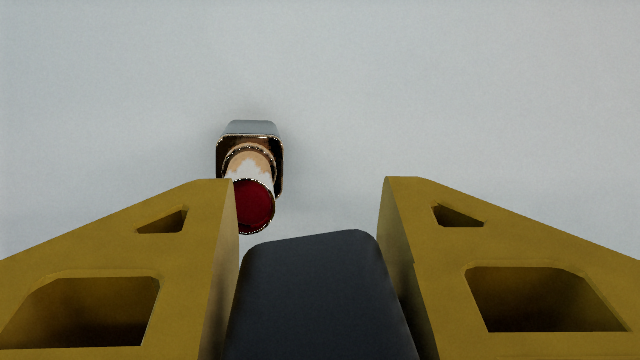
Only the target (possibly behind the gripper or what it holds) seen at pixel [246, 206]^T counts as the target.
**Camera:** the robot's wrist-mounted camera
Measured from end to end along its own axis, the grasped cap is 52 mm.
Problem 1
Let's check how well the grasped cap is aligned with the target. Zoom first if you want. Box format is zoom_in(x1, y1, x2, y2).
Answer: zoom_in(170, 50, 480, 360)
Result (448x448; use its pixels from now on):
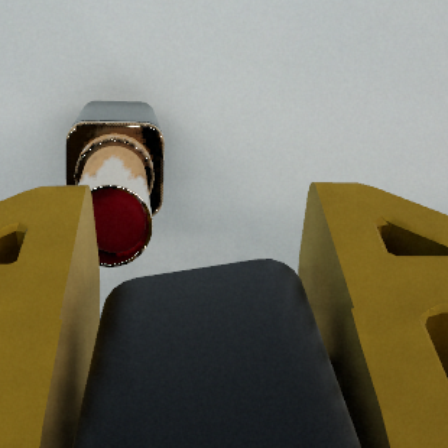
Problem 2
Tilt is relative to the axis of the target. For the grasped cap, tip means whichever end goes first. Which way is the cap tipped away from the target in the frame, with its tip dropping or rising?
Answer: rising
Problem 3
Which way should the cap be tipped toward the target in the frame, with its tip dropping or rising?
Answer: dropping
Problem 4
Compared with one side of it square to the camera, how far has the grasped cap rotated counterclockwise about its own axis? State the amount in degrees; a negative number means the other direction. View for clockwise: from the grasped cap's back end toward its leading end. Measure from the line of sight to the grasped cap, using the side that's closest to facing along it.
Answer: 5
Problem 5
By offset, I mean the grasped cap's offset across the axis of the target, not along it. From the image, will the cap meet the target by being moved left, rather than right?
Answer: Yes
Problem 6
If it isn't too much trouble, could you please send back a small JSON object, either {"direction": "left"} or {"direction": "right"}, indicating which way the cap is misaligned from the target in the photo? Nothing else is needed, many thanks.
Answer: {"direction": "right"}
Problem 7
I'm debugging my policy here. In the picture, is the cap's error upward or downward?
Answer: Downward
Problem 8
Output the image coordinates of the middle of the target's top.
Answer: [110, 226]
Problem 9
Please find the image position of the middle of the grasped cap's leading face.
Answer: [212, 361]
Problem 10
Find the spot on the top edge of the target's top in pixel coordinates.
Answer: [109, 183]
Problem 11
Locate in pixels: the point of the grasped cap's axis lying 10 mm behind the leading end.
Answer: [218, 435]
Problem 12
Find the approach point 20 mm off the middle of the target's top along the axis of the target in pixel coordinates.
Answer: [105, 277]
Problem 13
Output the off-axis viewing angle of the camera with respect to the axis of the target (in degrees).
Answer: 13 degrees
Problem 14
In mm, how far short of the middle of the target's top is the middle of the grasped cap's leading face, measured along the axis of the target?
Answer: Can't tell exactly when looking along the axis: about 28 to 39 mm. A look from the side would settle it.
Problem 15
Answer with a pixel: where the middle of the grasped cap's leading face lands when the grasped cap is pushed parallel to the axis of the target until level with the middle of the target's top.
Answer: [184, 255]
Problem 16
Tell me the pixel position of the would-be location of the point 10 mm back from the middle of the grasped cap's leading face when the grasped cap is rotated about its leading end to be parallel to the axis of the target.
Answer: [228, 420]
